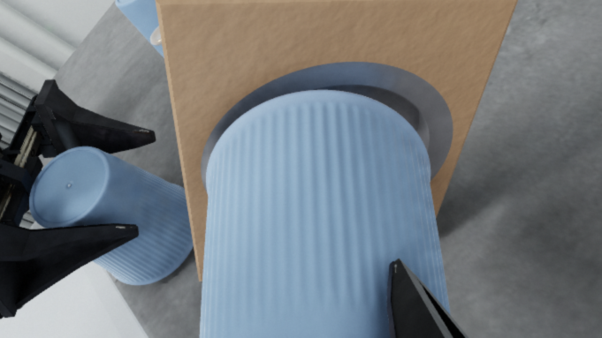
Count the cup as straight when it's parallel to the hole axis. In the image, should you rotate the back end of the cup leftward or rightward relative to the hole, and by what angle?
Rightward, 6°

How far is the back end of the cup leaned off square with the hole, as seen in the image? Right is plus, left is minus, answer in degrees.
-6°

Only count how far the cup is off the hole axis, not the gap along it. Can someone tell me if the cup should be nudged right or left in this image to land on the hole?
It should be nudged right.

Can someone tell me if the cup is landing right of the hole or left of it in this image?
It's landing left of it.

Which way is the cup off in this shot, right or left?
It's off to the left.

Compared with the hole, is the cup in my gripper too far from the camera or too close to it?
It's too close to the camera.

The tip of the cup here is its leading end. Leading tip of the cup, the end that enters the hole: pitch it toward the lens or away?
Toward the lens

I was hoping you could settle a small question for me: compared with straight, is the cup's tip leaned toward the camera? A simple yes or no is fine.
No
